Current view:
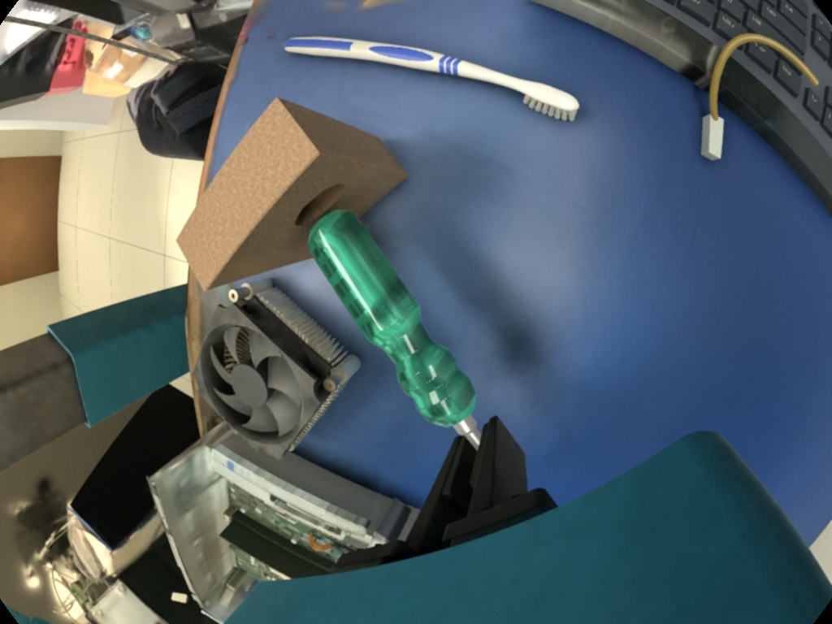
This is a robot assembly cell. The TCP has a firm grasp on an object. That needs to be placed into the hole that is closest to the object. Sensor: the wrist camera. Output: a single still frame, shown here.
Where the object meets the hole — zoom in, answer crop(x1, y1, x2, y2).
crop(230, 60, 510, 340)
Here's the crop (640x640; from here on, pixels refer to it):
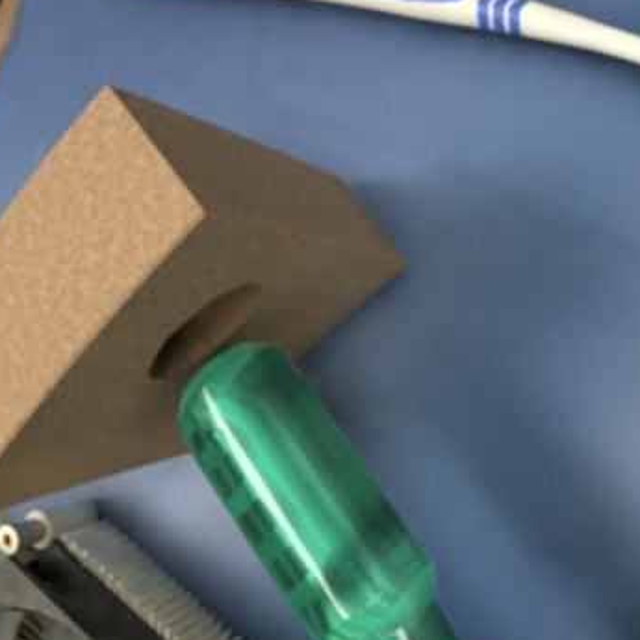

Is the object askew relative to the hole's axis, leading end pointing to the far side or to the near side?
far side

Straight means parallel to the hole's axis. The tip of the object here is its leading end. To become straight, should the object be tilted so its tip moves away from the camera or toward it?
It should be tilted so its tip moves toward the camera.

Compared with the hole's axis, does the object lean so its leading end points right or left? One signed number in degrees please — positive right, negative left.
1

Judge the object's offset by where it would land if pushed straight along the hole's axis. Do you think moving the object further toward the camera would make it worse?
No

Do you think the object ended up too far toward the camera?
No
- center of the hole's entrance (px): (205, 331)
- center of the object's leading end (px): (217, 373)
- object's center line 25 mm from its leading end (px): (293, 481)
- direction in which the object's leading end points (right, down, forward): [-0.58, -0.81, 0.01]
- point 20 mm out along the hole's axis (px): (270, 421)
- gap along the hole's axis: 4.7 mm
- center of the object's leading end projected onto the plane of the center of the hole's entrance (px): (203, 353)
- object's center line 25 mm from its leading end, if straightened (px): (295, 482)
